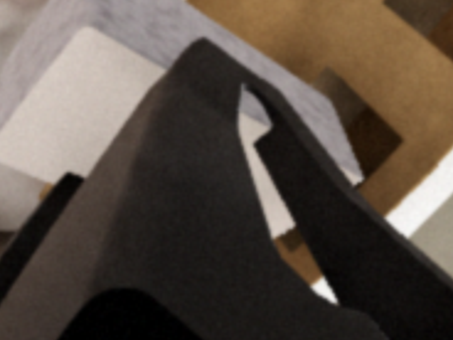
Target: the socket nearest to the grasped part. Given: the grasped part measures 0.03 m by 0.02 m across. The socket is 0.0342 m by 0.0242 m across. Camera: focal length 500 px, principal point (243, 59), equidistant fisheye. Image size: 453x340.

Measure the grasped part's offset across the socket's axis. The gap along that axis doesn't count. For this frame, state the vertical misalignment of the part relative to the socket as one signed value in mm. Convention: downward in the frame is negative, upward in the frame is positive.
-4.5 mm
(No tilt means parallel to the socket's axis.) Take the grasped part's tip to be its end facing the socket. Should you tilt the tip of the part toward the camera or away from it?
away
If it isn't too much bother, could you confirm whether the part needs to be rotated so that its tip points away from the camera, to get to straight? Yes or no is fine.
Yes
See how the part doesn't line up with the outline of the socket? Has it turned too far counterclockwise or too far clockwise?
clockwise
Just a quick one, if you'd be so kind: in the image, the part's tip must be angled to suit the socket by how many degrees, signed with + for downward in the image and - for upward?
-12.8°
